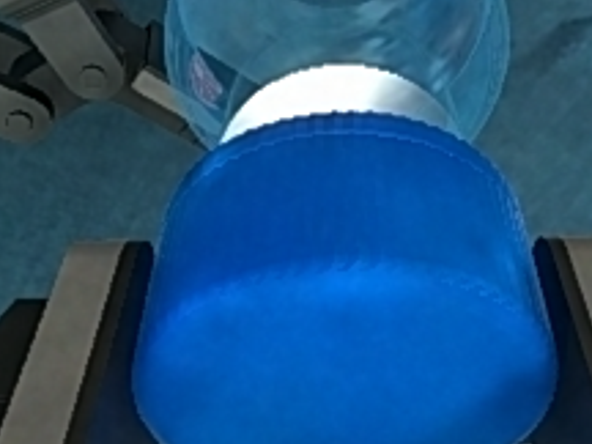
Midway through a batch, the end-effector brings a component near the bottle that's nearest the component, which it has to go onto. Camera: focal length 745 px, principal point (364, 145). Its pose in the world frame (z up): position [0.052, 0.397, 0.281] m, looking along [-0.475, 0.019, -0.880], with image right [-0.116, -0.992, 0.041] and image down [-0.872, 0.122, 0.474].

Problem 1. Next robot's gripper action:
Tilt the component's back end 12 degrees to the near side, pivoting on its leading end. Then guide it straight on.
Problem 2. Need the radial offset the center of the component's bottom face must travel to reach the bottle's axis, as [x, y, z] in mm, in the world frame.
[-0.3, -0.1, 0.0]
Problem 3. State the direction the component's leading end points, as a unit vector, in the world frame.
[0.21, -0.03, -0.98]
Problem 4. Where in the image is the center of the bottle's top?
(343, 183)
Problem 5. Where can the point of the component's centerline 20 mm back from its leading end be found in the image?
(347, 408)
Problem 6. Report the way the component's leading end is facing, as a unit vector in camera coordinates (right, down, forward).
[-0.04, -0.65, 0.76]
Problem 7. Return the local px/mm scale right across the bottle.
7.6
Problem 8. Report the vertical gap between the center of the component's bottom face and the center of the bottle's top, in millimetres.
14.5 mm
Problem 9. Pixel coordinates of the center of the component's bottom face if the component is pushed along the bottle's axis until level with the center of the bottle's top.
(342, 182)
